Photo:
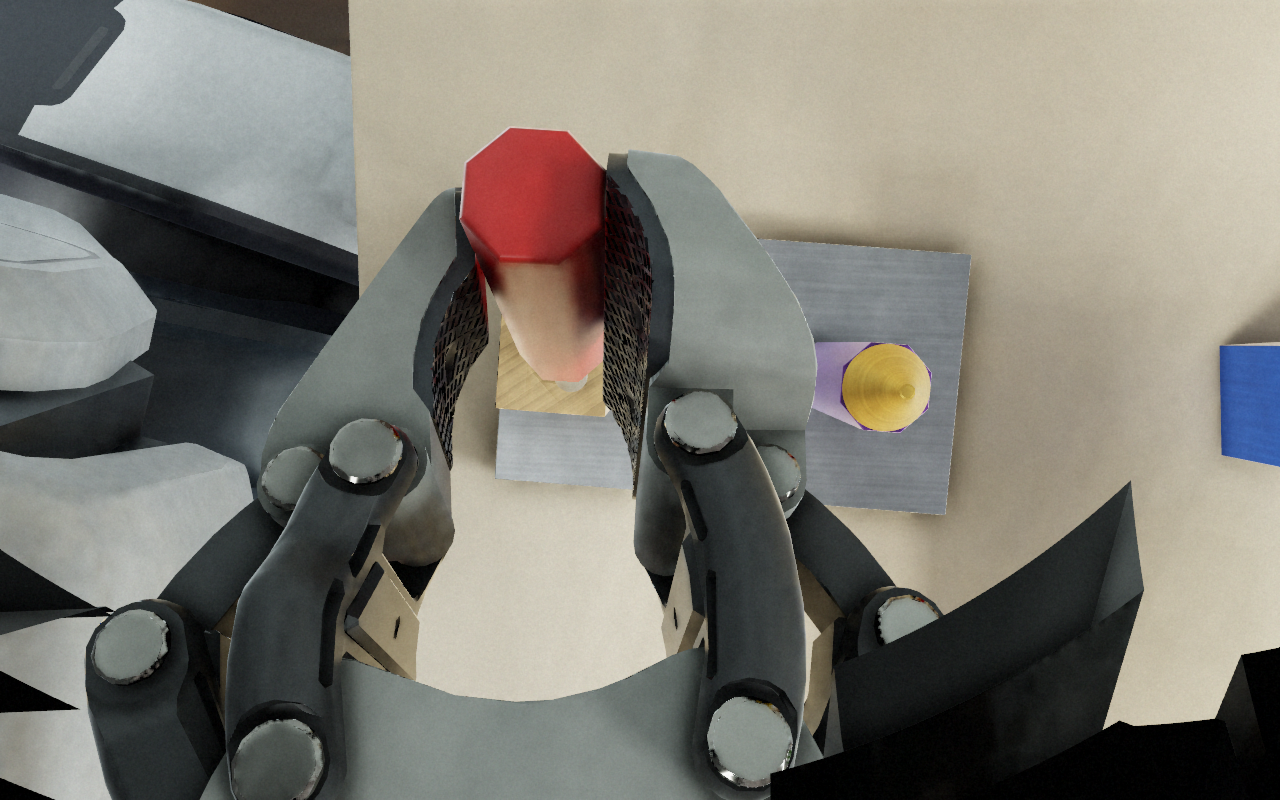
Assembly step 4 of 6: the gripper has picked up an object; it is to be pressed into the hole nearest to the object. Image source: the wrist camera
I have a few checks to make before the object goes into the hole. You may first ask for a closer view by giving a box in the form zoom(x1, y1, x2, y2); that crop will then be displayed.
zoom(510, 260, 680, 430)
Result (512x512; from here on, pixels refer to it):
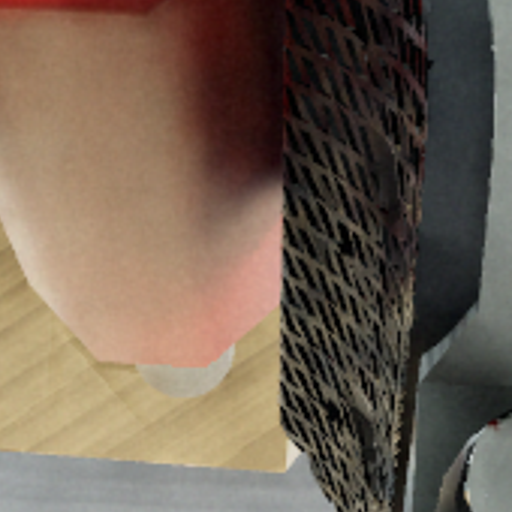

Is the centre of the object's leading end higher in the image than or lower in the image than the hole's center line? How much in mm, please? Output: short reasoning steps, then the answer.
Leading end at (184, 350), hole at (131, 294)
Gap along the axis ≈ 11.8 mm
Pushed straight in, it lands at (197, 345)
Its miss has a component of 51.2 px down in the image
Scale that way ≈ 11.16 px/mm
Offset = 51.2 / 11.16 = 4.6 mm
Answer: 4.6 mm lower

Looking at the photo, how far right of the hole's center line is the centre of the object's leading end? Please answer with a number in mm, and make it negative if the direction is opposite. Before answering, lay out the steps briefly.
Leading end at (184, 350), hole at (131, 294)
Gap along the axis ≈ 11.8 mm
Pushed straight in, it lands at (197, 345)
Its miss has a component of 65.6 px right
Scale that way ≈ 11.12 px/mm
Offset = 65.6 / 11.12 = 5.9 mm
Answer: 5.9

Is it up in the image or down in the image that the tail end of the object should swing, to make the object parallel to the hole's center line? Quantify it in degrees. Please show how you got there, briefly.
Leading end at (184, 350)
50 mm back along its center line: (154, 207)
If it were straight, that would be at (105, 377)
The difference has a component of 169.7 px up in the image
At about 14.99 px/mm, that's 169.7 / 14.99 = 11.3 mm
Its tail end leans asin(11.3 / 50) = 13° that way, so its leading end points down in the image
Answer: 13° down

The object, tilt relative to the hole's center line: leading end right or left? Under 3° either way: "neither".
Left

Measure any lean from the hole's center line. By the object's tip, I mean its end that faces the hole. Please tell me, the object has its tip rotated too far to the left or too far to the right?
Too far to the left.
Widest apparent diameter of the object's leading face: 100 px
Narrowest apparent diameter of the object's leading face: 97 px
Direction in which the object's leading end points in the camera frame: [-0.04, 0.16, 0.99]
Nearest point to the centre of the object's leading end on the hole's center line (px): (114, 296)
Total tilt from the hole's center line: 14°
